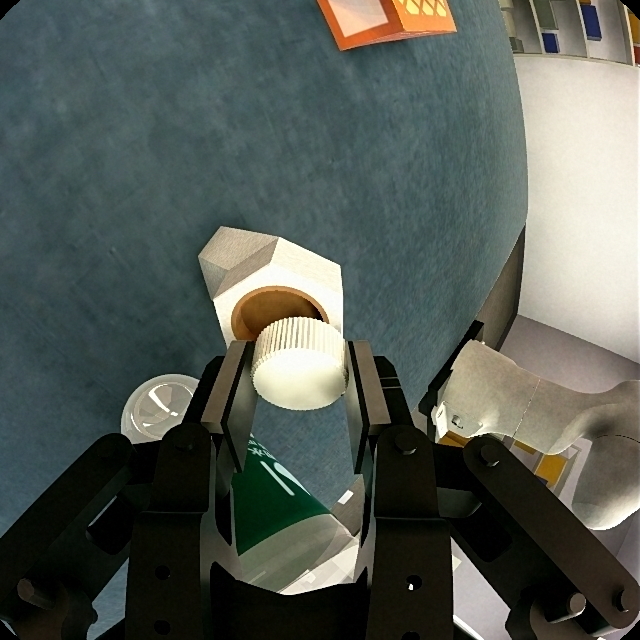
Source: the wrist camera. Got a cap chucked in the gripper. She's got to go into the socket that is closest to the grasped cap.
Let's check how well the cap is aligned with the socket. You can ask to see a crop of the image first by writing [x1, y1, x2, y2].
[170, 210, 390, 430]
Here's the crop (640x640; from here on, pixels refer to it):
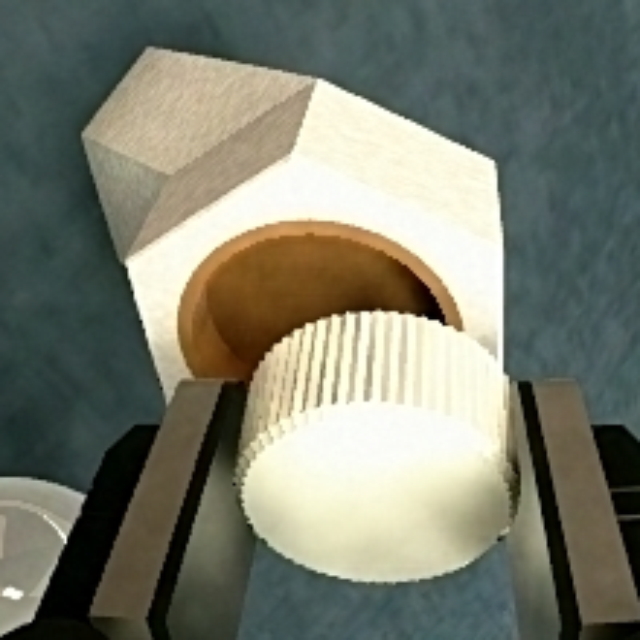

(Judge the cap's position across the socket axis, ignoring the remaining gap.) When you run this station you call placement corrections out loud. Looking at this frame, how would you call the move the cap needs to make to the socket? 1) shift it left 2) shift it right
1

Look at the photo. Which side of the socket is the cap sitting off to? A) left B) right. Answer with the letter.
B

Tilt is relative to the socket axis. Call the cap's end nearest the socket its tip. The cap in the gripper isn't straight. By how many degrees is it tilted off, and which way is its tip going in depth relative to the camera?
3°, tip toward the camera
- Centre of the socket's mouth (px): (319, 345)
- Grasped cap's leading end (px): (381, 413)
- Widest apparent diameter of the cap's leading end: 267 px
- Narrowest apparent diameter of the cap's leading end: 185 px
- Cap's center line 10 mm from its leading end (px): (377, 480)
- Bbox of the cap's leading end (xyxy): [249, 310, 515, 496]
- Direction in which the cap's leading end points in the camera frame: [0.00, -0.64, 0.77]
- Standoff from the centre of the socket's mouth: 0.0118 m
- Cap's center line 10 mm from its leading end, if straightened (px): (376, 477)
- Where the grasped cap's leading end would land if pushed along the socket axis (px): (387, 348)
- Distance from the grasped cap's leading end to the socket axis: 0.0086 m
